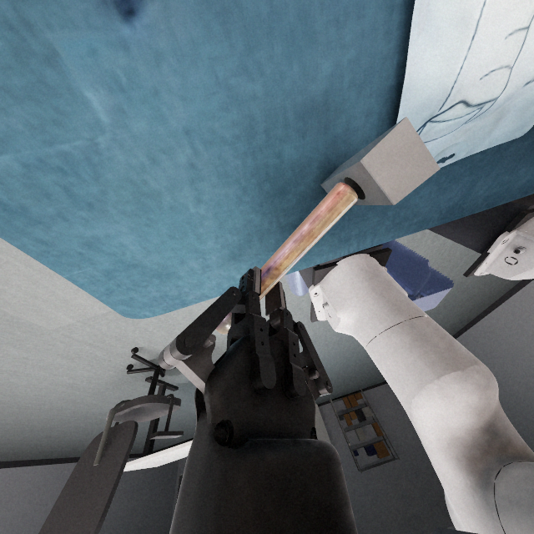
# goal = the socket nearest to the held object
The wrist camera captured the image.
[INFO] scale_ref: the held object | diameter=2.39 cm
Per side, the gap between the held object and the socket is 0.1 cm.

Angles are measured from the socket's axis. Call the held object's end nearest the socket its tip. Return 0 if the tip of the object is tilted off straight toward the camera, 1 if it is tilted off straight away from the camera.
1
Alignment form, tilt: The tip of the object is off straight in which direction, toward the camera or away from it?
The tip is off straight by 3° away from the camera.
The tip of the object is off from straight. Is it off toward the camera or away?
away
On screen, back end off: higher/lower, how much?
Lower, 5°
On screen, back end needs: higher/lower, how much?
Higher, 5°
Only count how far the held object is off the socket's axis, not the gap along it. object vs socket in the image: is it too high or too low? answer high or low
high
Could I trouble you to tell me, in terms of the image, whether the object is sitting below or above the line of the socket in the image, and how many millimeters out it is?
Above, 2.2 mm
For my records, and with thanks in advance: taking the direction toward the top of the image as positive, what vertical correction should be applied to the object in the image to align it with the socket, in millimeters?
-2.2 mm
